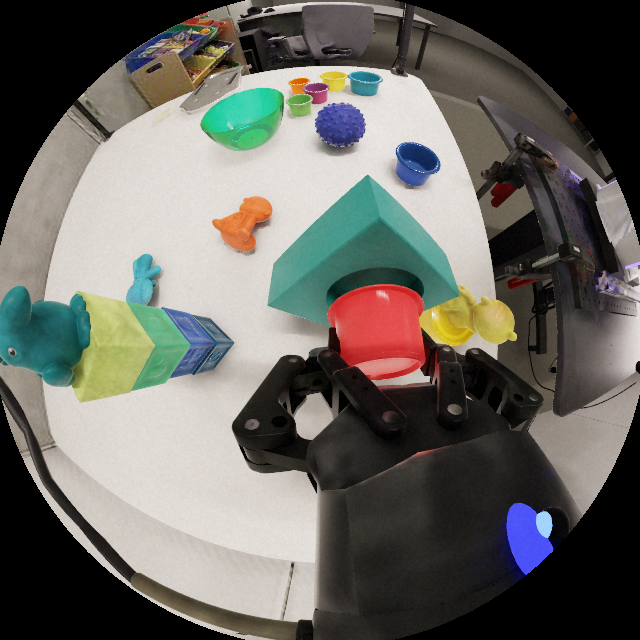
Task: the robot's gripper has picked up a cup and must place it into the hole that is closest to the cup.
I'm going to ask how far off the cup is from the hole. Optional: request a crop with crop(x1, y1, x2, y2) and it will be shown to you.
crop(270, 220, 440, 390)
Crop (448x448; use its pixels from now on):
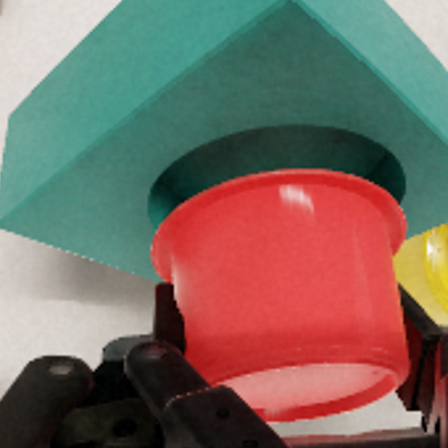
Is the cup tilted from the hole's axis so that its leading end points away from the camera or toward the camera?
Away
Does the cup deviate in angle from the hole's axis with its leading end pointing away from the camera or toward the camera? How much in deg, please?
Away, 3°
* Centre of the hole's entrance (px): (278, 206)
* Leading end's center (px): (279, 243)
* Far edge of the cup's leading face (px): (285, 296)
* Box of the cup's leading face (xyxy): [152, 164, 402, 297]
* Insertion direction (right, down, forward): [0.01, -0.90, 0.43]
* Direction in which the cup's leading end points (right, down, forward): [0.00, -0.88, 0.48]
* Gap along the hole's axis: 11.5 mm
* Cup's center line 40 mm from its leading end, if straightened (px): (292, 386)
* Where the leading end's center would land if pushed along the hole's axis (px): (275, 207)
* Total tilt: 3°
